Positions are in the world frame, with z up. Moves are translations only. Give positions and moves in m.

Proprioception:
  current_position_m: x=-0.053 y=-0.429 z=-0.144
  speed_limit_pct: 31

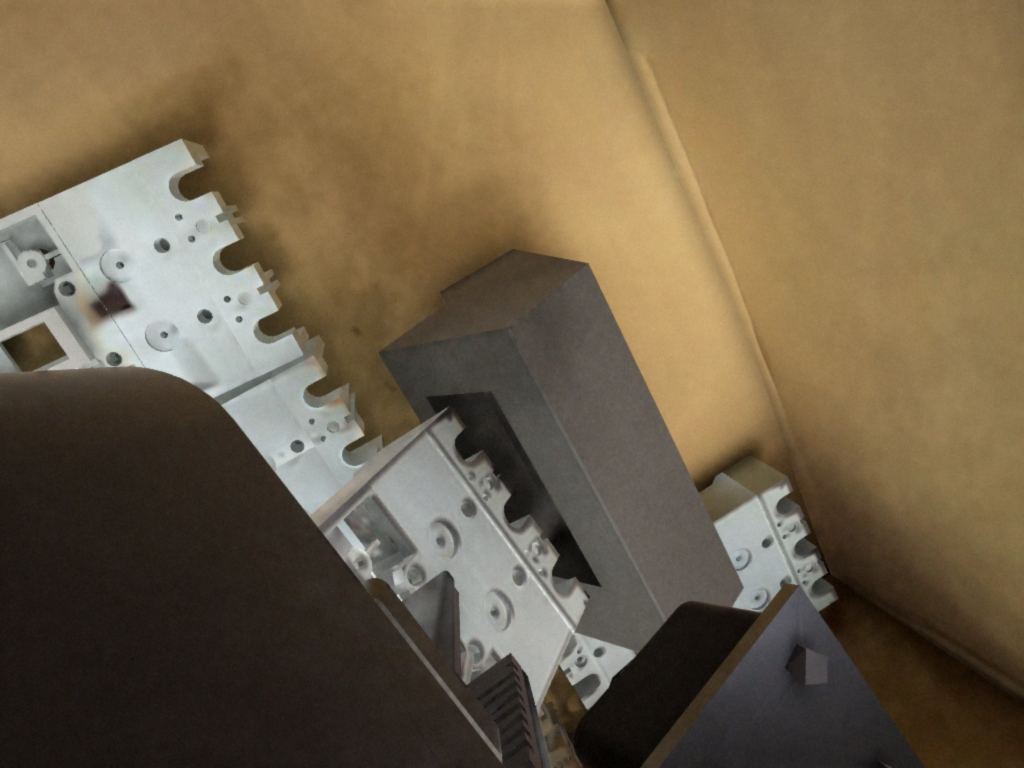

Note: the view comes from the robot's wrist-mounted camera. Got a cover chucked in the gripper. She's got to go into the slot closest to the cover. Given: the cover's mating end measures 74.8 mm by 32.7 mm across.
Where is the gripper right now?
x=-0.053 y=-0.429 z=-0.144
